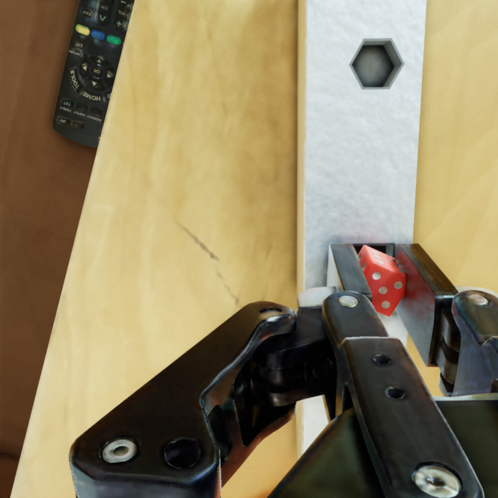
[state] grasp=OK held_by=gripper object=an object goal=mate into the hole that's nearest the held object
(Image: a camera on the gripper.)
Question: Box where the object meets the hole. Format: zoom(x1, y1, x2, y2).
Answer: zoom(320, 220, 420, 320)
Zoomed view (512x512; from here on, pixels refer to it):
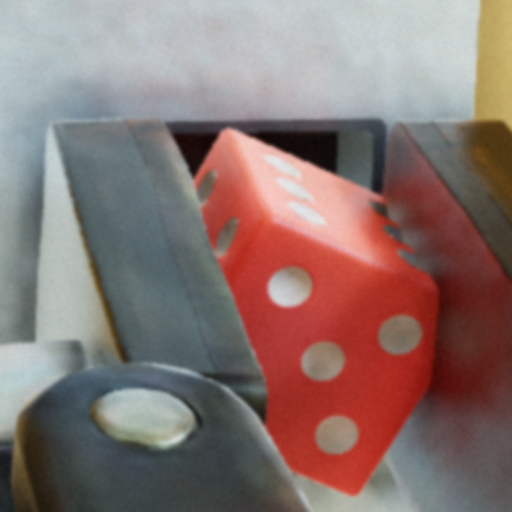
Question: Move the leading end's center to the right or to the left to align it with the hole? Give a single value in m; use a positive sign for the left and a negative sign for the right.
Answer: 0.000
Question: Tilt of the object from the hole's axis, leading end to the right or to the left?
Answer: Right
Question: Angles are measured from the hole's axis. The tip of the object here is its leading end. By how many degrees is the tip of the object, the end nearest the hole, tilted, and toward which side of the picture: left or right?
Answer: 2° to the right
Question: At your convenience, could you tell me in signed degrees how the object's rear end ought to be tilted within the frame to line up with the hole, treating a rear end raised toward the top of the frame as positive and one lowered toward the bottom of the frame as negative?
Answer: +9°
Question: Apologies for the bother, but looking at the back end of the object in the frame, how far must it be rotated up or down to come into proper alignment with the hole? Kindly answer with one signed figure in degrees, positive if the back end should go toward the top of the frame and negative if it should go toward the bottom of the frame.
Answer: +9°
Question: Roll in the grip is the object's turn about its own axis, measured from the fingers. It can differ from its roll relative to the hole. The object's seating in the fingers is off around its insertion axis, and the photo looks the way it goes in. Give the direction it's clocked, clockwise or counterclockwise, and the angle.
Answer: clockwise, 26°
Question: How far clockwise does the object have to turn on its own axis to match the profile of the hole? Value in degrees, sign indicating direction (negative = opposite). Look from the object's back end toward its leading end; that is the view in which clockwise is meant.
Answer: -25
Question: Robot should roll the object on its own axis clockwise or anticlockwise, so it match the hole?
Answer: anticlockwise
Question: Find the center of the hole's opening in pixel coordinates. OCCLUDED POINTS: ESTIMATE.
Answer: (250, 247)
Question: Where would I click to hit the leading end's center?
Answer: (267, 260)
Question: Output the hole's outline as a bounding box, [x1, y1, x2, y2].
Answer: [129, 130, 374, 362]
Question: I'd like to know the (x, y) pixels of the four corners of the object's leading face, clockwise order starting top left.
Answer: (223, 122), (421, 211), (308, 393), (115, 309)
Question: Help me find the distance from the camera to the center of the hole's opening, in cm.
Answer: 17.5 cm
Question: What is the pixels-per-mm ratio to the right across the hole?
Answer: 15.4
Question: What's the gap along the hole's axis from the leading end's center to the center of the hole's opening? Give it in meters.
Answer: 0.003 m
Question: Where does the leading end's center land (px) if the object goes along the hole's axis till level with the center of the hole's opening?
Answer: (256, 247)
